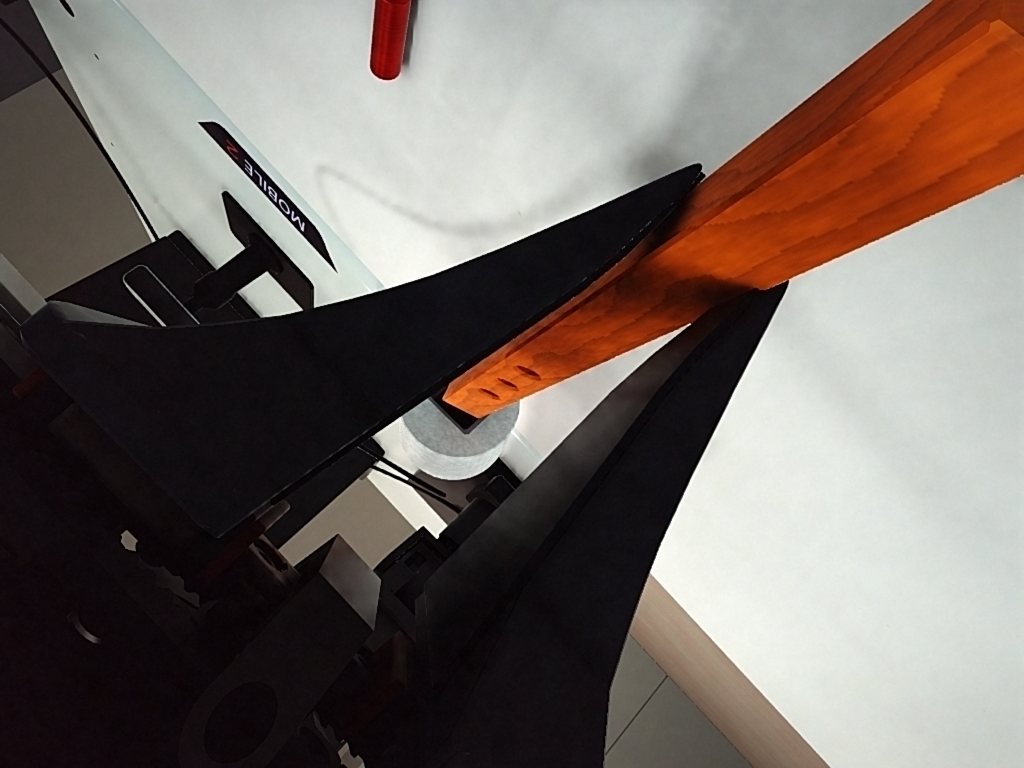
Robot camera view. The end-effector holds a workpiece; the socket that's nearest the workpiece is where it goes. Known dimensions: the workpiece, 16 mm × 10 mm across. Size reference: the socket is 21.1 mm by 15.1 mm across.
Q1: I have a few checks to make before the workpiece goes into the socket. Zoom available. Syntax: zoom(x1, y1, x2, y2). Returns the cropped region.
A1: zoom(360, 270, 530, 440)
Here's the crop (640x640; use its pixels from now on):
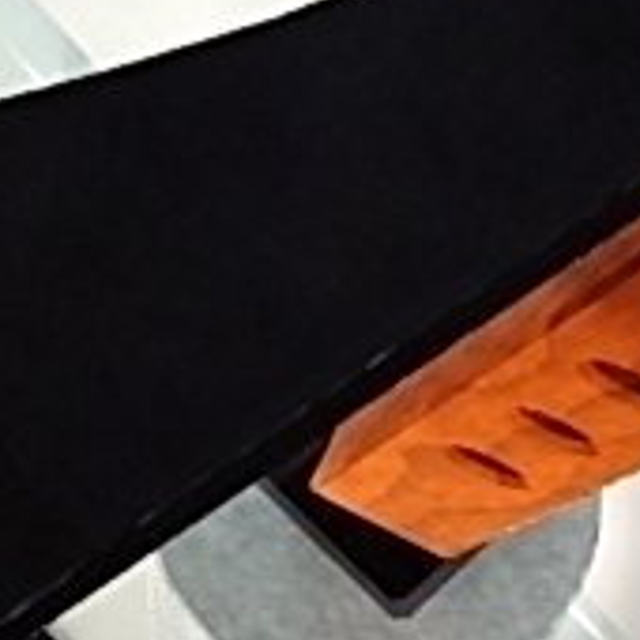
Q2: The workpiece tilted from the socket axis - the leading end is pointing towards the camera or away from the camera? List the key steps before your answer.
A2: Leading end at (399, 481)
50 mm back along its center line: (535, 399)
If it were straight, that would be at (450, 284)
The difference has a component of 85.0 px towards the camera
At about 11.3 px/mm, that's 85.0 / 11.3 = 7.5 mm
Its rear end leans asin(7.5 / 50) = 9° that way, so its leading end points away from the camera
=> away
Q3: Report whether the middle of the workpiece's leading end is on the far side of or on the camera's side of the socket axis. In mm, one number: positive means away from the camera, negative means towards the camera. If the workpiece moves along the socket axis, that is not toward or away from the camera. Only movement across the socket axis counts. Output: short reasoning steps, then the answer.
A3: Leading end at (399, 481), socket at (375, 484)
Gap along the axis ≈ 8.3 mm
Pushed straight in, it lands at (392, 508)
Its miss has a component of 18.6 px towards the camera
Scale that way ≈ 9.28 px/mm
Offset = 18.6 / 9.28 = 2.0 mm
=> -2.0
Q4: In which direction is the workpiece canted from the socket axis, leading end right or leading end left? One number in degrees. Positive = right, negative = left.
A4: -10
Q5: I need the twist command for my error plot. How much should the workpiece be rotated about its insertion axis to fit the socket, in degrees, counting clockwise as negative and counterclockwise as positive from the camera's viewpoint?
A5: -21°
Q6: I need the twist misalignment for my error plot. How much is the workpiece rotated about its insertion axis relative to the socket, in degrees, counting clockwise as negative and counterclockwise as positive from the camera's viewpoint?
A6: 21°
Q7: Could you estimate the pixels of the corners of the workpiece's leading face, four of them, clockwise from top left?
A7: (348, 400), (490, 473), (449, 562), (305, 490)
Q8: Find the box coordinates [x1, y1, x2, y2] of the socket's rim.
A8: [250, 367, 500, 605]
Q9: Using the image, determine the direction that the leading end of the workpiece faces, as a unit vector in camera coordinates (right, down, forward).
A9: [-0.28, 0.15, 0.95]
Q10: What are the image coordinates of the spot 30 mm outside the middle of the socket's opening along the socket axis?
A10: (400, 379)
